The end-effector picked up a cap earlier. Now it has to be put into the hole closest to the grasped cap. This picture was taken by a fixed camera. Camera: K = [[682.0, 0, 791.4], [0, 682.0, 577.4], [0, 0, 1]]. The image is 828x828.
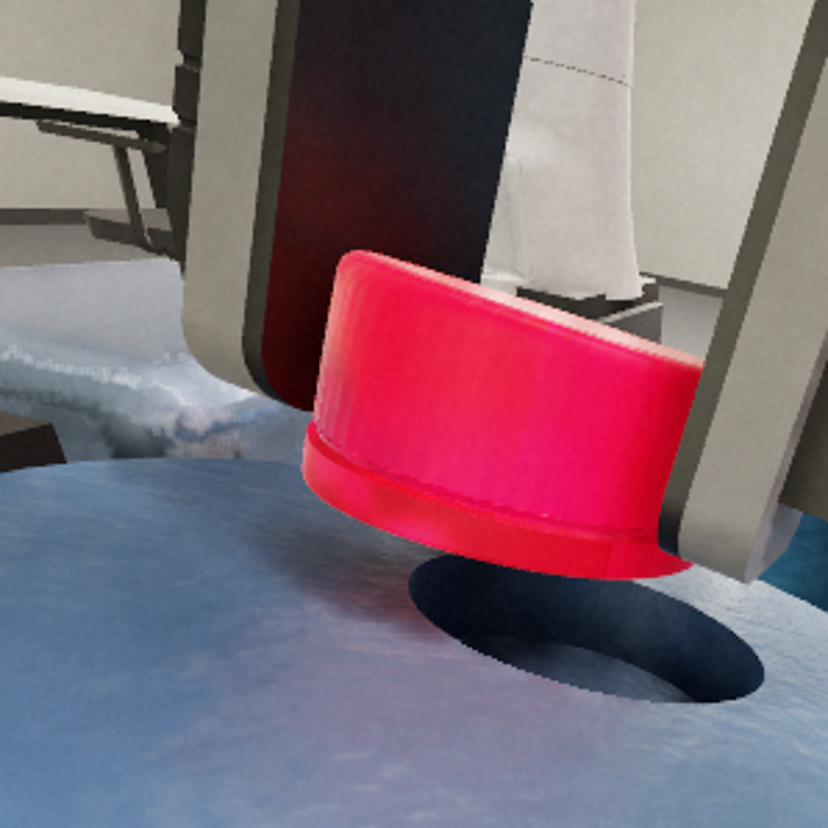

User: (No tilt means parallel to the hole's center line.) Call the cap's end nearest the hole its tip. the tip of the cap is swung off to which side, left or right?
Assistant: right
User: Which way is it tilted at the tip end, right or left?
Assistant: right
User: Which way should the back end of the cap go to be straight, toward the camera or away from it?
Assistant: Away from the camera, by 5°.
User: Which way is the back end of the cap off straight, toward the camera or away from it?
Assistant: Toward the camera, by 5°.
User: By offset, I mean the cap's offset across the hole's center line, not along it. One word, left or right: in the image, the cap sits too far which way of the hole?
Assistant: left
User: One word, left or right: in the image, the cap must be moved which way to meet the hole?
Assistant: right
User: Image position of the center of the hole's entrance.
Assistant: (601, 618)
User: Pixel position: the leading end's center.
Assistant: (523, 505)
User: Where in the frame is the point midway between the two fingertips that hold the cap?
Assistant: (547, 395)
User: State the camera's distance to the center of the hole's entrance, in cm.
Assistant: 6.7 cm
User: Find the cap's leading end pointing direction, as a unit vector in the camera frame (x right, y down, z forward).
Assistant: [-0.32, 0.90, 0.28]
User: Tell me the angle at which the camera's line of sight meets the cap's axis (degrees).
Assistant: 73 degrees
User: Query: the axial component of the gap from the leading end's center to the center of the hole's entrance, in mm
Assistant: 8.5 mm
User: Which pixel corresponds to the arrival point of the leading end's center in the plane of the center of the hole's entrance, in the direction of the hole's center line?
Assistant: (497, 595)
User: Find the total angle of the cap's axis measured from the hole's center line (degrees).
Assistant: 5 degrees
